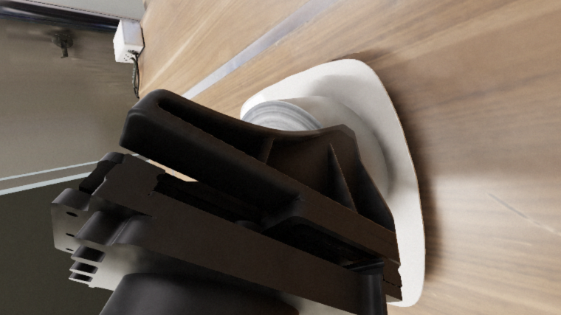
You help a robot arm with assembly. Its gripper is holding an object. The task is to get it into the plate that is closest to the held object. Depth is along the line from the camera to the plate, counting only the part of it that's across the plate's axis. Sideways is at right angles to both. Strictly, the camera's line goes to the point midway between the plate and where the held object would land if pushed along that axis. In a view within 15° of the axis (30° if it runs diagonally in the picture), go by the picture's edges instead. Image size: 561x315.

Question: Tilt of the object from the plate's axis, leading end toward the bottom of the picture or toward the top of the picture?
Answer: up
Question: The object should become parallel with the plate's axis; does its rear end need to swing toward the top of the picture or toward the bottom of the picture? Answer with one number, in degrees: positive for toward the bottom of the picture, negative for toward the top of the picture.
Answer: -3
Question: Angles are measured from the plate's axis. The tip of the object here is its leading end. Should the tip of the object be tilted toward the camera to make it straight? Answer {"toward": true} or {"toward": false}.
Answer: {"toward": true}
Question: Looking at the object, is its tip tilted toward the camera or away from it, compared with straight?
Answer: away
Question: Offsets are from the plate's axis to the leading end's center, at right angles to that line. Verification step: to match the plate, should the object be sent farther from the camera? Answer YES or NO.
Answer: YES
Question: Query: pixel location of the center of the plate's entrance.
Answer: [309, 176]
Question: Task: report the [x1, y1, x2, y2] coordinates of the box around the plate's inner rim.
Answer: [251, 75, 413, 282]
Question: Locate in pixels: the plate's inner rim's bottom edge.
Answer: [351, 283]
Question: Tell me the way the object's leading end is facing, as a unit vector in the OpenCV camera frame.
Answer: [0.61, -0.13, 0.78]
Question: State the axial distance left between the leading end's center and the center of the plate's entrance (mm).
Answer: 4.8
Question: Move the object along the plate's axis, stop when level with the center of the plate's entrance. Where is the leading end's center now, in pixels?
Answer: [321, 165]
